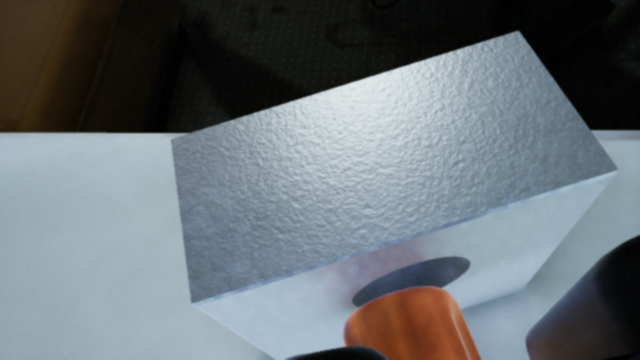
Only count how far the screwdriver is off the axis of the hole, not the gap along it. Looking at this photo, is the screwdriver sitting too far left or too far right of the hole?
It's sitting too far left.
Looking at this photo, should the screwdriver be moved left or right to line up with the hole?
It should be moved right.
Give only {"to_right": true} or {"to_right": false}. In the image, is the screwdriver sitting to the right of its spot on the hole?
{"to_right": false}
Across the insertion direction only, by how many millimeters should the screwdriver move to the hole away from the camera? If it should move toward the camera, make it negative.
-2 mm
